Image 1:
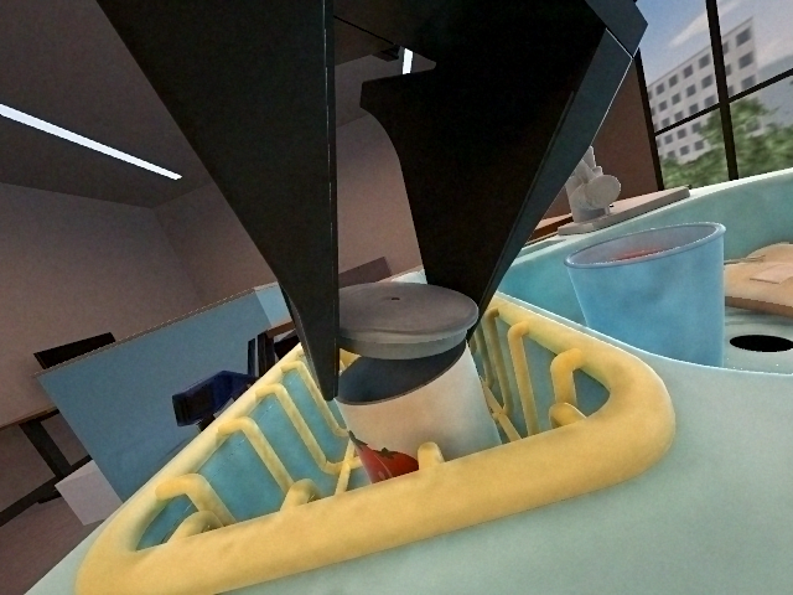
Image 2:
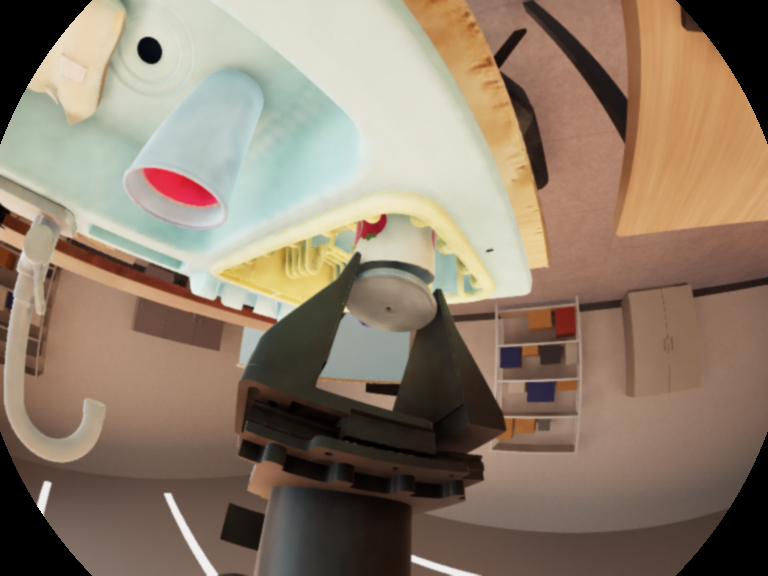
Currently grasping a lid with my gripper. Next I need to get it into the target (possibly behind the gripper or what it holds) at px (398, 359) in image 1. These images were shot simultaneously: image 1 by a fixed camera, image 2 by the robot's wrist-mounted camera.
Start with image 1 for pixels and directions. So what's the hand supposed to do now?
Tilt the lid's tail end 19.9 degrees left and 10.4 degrees to the far side, pivoting on its leading end. Move the lid 3 mm left and 3 mm to the far side. Then slide it straight in.
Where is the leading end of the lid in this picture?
(395, 323)
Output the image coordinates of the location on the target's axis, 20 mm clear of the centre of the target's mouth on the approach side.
(375, 302)
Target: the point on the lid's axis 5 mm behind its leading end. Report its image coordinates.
(395, 307)
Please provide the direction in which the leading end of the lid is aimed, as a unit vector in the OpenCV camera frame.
[-0.01, 0.95, 0.30]
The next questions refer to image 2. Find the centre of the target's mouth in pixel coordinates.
(392, 276)
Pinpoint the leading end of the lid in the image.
(391, 296)
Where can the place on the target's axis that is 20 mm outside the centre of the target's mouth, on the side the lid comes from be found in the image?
(389, 313)
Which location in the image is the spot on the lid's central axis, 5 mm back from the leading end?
(389, 304)
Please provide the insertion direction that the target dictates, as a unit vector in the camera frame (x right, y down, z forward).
[0.08, -0.95, 0.30]
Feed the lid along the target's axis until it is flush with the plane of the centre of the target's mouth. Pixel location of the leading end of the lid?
(393, 273)
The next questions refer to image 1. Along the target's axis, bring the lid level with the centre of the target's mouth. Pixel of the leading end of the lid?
(409, 359)
